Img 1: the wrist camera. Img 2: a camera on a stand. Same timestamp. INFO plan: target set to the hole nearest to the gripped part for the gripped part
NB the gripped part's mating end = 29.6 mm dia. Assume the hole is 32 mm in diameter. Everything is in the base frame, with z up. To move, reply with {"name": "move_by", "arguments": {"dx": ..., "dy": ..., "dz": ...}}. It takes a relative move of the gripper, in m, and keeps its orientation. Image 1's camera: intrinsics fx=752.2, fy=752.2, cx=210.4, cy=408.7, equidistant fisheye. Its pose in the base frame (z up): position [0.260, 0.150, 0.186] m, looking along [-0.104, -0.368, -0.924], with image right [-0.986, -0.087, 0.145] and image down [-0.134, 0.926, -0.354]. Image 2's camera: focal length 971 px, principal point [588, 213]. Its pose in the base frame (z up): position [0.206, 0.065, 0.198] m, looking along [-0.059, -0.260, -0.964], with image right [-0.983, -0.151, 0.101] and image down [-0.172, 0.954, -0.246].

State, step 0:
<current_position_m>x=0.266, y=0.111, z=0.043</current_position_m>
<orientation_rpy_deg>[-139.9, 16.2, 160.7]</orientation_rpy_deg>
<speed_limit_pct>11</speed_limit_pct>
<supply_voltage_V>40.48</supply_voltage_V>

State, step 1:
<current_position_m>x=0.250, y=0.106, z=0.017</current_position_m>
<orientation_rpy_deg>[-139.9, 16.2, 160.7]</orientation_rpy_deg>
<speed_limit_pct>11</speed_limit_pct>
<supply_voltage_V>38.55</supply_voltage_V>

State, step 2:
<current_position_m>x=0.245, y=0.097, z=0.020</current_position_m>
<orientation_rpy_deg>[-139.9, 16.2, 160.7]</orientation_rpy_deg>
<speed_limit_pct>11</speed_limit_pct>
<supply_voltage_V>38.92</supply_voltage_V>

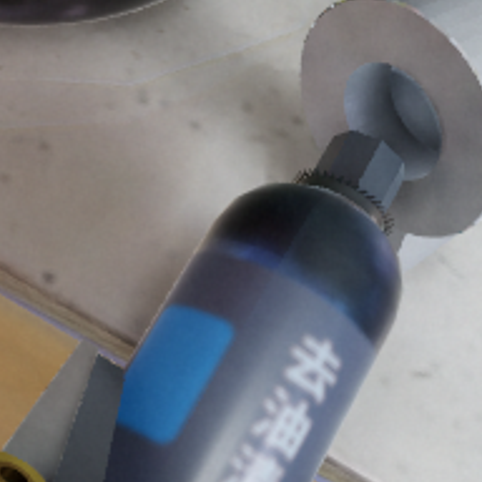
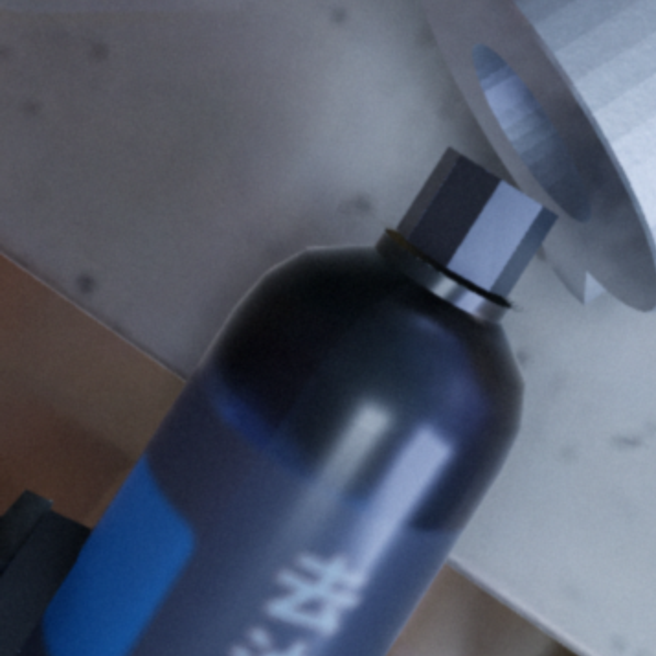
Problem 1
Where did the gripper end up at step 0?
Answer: x=0.266, y=0.111, z=0.043
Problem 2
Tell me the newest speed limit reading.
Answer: 11%
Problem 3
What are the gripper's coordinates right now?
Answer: x=0.245, y=0.097, z=0.020
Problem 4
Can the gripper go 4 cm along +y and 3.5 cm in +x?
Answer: {"name": "move_by", "arguments": {"dx": 0.035, "dy": 0.040, "dz": 0.000}}
